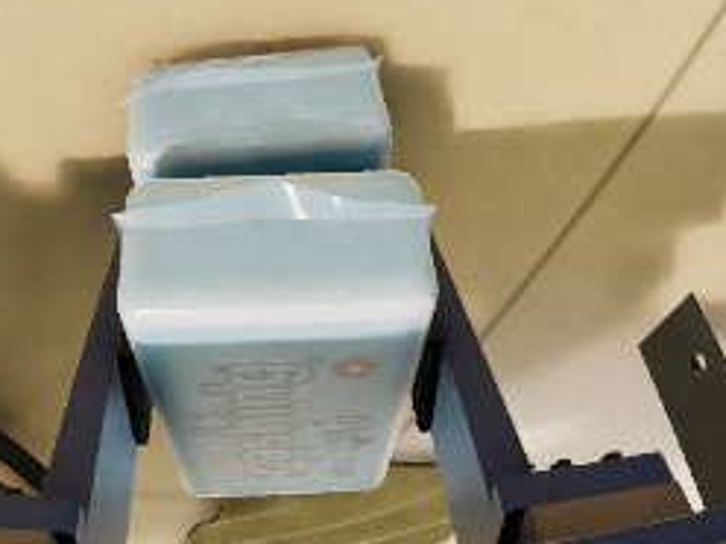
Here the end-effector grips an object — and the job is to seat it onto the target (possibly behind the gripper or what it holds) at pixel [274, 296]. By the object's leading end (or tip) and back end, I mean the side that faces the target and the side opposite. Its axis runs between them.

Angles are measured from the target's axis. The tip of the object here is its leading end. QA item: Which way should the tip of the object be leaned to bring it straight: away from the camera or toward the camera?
The tip should be leaned 4° away from the camera.
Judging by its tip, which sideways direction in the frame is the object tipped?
Right
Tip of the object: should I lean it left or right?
Left.
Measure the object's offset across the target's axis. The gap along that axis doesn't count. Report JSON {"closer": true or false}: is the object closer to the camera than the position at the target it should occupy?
{"closer": true}
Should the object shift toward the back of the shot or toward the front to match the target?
Toward the back
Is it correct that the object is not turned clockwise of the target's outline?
No
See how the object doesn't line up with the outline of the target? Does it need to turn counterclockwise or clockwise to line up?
counterclockwise
